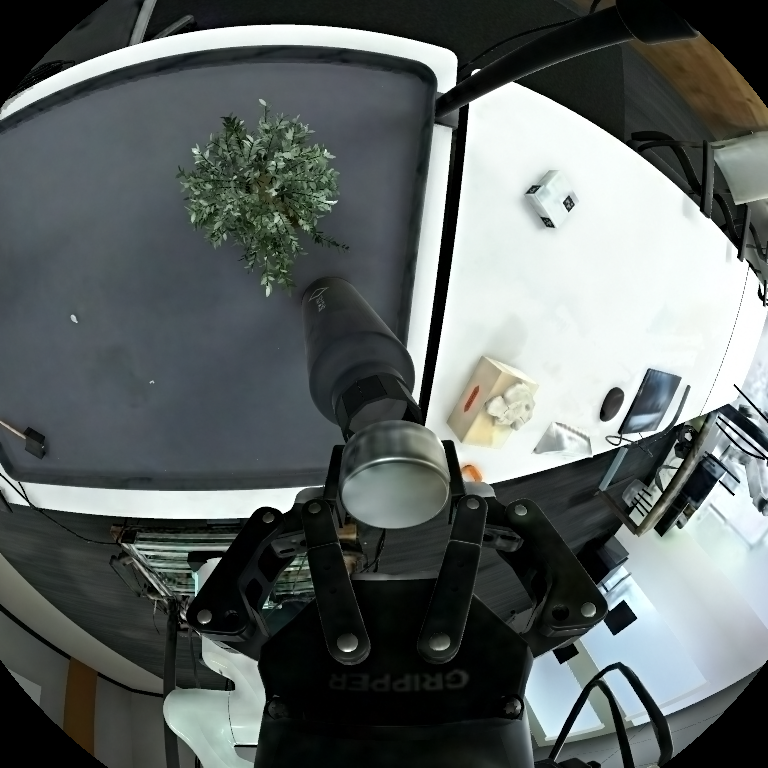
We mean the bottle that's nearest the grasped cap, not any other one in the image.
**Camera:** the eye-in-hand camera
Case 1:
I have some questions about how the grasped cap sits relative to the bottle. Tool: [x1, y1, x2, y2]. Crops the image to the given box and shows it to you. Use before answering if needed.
[300, 350, 490, 540]
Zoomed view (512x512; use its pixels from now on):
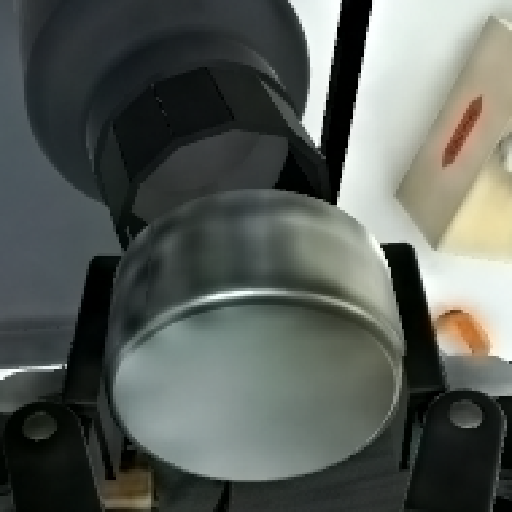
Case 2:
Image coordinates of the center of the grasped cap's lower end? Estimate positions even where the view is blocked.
(252, 298)
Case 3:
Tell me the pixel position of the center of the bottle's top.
(227, 218)
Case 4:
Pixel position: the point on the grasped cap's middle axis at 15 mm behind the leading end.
(255, 360)
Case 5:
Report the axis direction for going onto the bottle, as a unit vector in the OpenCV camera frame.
[-0.26, -0.47, 0.84]
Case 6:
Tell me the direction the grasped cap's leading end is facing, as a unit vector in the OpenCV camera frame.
[-0.01, -0.51, 0.86]
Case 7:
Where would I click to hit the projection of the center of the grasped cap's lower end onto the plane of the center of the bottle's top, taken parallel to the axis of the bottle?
(224, 233)
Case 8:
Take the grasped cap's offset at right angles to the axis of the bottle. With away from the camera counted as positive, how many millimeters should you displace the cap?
-3.2 mm
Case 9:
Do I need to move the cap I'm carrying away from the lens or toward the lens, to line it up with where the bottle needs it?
I need to move it toward the lens.
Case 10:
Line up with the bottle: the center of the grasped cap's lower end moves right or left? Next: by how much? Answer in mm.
1.8 mm right
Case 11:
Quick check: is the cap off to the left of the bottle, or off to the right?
It's off to the left.
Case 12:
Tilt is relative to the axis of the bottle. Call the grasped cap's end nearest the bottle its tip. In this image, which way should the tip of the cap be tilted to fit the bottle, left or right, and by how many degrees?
Left, 14 degrees
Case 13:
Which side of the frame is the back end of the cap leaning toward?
Left
